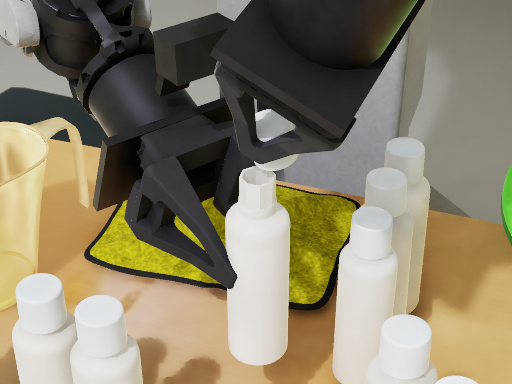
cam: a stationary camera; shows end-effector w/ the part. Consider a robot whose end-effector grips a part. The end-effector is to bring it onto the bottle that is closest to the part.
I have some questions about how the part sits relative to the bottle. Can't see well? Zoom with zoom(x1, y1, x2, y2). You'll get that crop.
zoom(210, 90, 350, 230)
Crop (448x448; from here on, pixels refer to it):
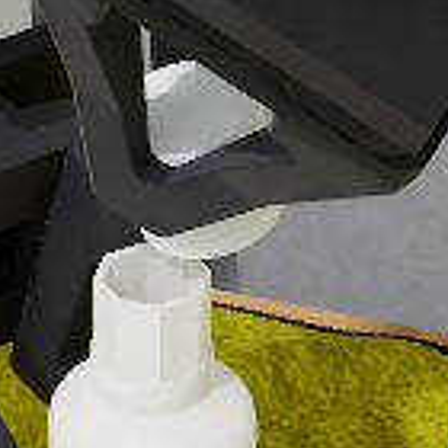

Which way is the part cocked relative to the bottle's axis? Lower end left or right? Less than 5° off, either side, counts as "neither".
Right

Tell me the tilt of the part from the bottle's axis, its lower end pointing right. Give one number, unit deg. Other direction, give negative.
13

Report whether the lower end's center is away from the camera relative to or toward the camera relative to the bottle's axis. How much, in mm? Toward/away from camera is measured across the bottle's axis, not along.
Away, 6.6 mm

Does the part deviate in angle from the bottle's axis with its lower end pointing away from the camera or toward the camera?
Away

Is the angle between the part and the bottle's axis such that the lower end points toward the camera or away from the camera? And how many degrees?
Away, 9°

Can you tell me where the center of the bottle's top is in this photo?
[152, 275]

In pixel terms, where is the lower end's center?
[212, 208]

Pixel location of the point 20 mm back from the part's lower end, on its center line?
[186, 120]

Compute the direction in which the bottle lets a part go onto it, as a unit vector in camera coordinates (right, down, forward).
[0.00, 0.81, 0.58]

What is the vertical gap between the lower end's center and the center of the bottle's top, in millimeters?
9.2 mm

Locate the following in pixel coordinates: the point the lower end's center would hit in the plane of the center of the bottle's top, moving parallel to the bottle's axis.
[212, 253]

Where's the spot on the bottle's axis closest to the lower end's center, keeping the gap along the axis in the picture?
[152, 229]

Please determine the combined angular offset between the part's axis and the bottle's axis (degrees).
16°
